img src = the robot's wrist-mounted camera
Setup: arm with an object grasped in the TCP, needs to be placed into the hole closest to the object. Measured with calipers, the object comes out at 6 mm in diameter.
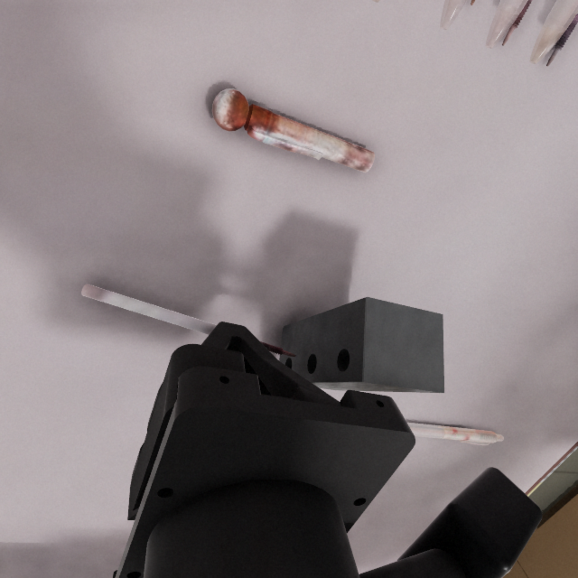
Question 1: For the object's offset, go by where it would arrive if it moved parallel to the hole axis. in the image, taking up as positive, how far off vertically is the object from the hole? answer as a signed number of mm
+2.7 mm

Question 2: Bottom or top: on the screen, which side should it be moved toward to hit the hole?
bottom

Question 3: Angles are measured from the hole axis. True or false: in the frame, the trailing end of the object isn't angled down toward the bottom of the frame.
True

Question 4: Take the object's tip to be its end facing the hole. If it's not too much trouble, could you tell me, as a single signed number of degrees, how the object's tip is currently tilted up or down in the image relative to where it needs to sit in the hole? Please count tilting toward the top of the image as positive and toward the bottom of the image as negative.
-9°

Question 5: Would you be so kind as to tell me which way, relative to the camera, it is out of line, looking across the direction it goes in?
Away from the camera

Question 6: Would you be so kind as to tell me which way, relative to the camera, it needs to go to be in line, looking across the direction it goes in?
Toward the camera

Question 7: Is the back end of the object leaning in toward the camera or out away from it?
away

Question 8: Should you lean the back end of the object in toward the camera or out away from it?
toward

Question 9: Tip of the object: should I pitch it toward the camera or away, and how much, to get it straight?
Away, 9°
